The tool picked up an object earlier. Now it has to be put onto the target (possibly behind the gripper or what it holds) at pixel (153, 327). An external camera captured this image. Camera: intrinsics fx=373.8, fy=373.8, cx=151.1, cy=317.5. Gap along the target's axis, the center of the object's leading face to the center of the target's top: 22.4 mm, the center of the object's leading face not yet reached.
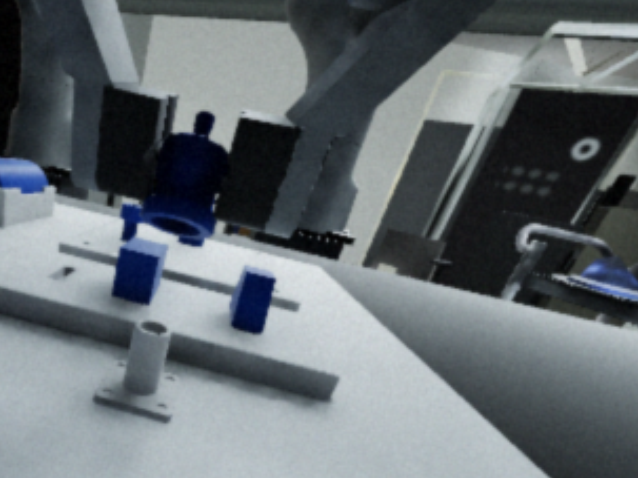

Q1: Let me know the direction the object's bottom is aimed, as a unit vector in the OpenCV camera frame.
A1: [-0.26, 0.96, -0.01]
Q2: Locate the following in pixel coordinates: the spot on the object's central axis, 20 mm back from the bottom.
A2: (203, 126)
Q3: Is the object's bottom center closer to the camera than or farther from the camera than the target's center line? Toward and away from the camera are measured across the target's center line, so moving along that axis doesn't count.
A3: Closer
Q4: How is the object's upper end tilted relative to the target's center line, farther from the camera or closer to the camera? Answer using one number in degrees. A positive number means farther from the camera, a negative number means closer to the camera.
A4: 23
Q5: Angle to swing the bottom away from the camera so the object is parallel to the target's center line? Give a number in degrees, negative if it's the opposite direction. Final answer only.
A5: 23
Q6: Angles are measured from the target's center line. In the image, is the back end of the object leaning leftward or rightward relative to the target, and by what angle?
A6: Rightward, 2°
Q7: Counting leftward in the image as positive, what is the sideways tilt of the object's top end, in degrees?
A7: -2°
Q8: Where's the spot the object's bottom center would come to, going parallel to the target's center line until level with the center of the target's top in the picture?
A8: (151, 331)
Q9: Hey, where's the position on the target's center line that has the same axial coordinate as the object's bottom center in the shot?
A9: (176, 225)
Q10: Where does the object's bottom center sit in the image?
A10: (175, 226)
